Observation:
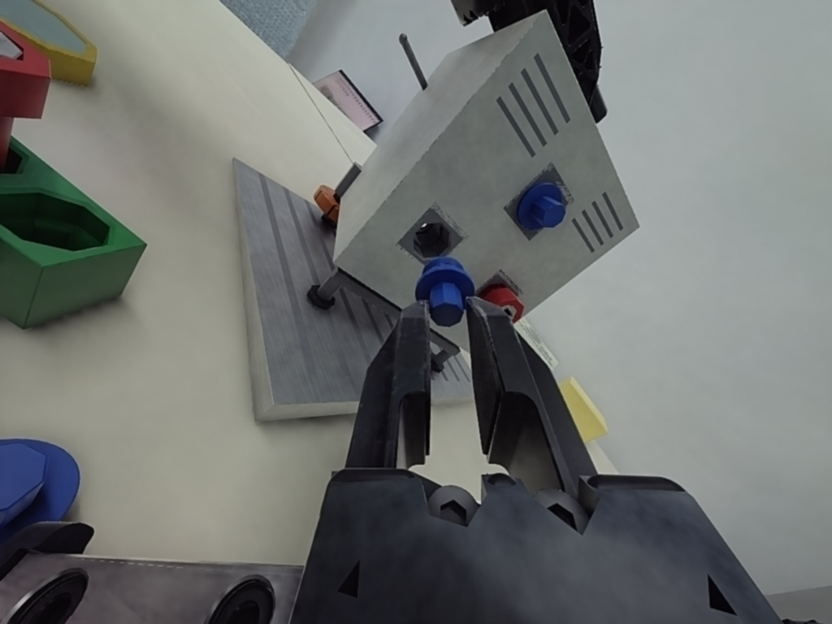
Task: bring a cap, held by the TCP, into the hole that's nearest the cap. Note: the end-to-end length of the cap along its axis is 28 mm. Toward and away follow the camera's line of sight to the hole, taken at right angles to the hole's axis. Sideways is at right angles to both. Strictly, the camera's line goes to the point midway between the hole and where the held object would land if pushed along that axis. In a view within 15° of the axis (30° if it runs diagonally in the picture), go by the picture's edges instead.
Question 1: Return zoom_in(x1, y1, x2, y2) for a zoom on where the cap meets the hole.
zoom_in(370, 210, 510, 350)
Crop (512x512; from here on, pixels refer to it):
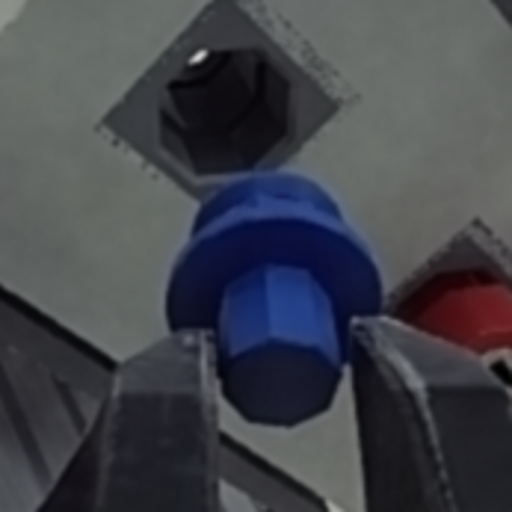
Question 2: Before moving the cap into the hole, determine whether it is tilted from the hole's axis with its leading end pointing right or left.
right
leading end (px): (266, 231)
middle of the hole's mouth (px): (227, 116)
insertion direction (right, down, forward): [-0.17, -0.61, 0.78]
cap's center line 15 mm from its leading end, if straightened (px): (301, 301)
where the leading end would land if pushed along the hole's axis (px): (210, 119)
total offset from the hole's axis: 2.4 mm
